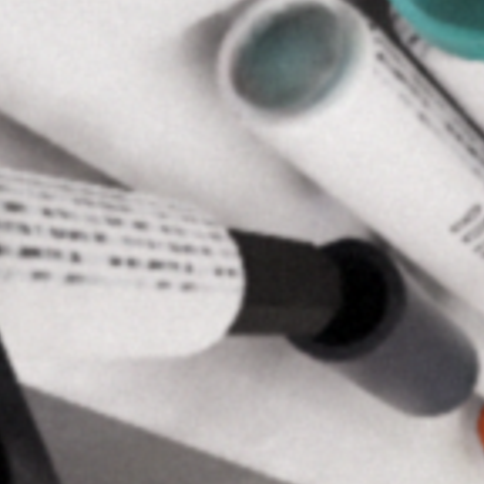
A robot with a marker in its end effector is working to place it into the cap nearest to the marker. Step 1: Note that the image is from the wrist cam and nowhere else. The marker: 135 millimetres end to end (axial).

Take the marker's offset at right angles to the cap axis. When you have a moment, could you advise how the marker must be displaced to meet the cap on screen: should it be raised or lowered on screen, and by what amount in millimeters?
Raised, 5.1 mm
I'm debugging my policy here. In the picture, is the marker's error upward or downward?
Downward
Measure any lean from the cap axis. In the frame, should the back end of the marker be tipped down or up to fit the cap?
up
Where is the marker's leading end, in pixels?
(293, 288)
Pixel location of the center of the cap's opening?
(337, 298)
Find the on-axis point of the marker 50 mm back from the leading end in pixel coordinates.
(121, 272)
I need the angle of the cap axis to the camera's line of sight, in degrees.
26 deg
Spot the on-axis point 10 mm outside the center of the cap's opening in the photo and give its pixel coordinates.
(312, 278)
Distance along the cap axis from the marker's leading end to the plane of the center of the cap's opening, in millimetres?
20.5 mm
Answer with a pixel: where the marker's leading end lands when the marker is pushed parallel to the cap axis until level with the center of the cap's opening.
(347, 329)
